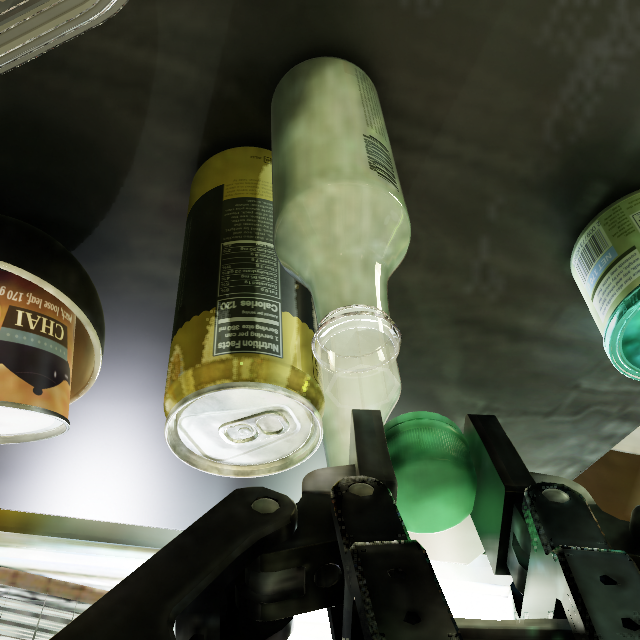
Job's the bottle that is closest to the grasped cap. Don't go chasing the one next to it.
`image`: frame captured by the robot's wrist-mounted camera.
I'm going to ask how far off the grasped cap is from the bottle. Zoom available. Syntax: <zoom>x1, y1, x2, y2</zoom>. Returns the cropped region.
<zoom>260, 340, 520, 600</zoom>
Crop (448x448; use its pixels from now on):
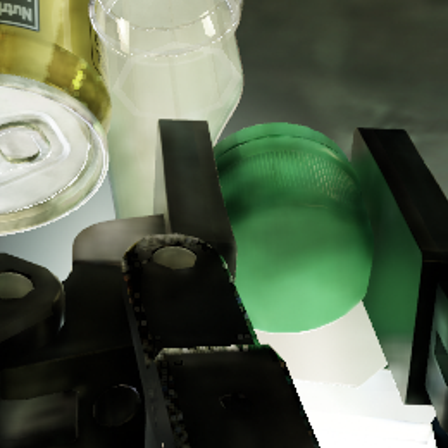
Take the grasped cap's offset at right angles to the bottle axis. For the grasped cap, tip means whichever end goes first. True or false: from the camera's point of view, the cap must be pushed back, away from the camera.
False
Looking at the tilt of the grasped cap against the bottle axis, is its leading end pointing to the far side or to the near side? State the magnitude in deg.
20° to the far side
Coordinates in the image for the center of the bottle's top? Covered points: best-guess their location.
[176, 83]
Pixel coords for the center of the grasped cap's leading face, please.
[272, 190]
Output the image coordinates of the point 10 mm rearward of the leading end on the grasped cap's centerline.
[281, 232]
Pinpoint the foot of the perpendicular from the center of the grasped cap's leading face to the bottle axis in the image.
[189, 182]
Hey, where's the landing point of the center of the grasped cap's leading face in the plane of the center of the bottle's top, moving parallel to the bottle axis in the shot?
[254, 91]
